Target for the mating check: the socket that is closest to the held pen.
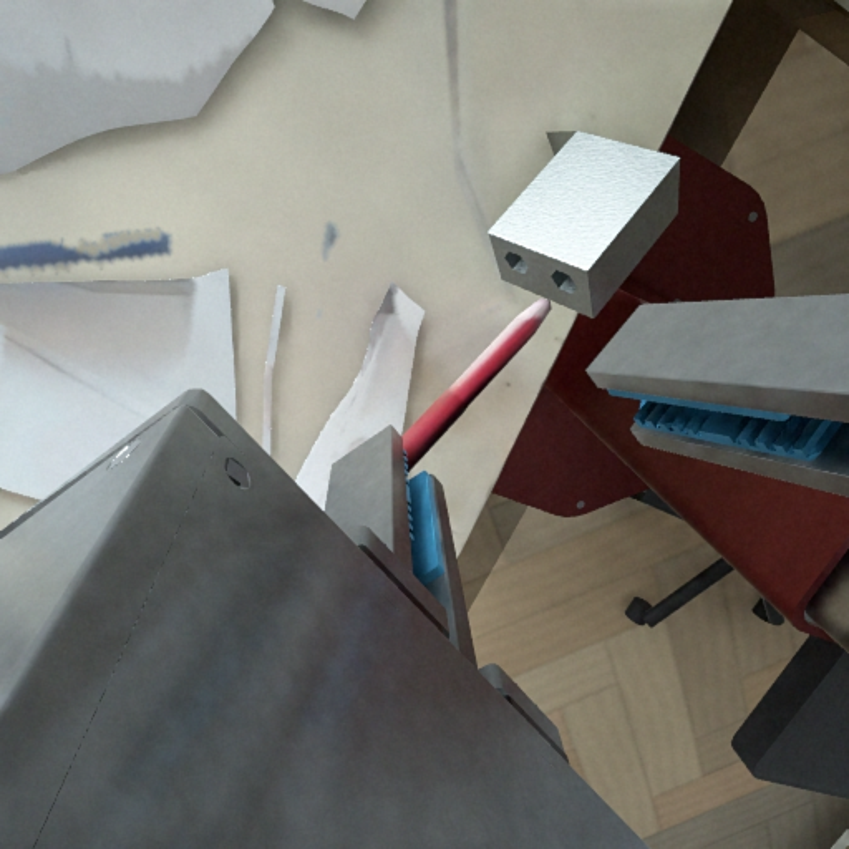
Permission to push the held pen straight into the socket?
Not yet. Tilt the held pen's tail end 2.9° to the right and 4.6° away from the viewer, pivoting on its leading end. Then slide it straight in.
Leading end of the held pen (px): (549, 299)
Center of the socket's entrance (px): (563, 281)
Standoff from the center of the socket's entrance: 8.8 mm
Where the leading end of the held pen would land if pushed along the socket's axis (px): (564, 282)
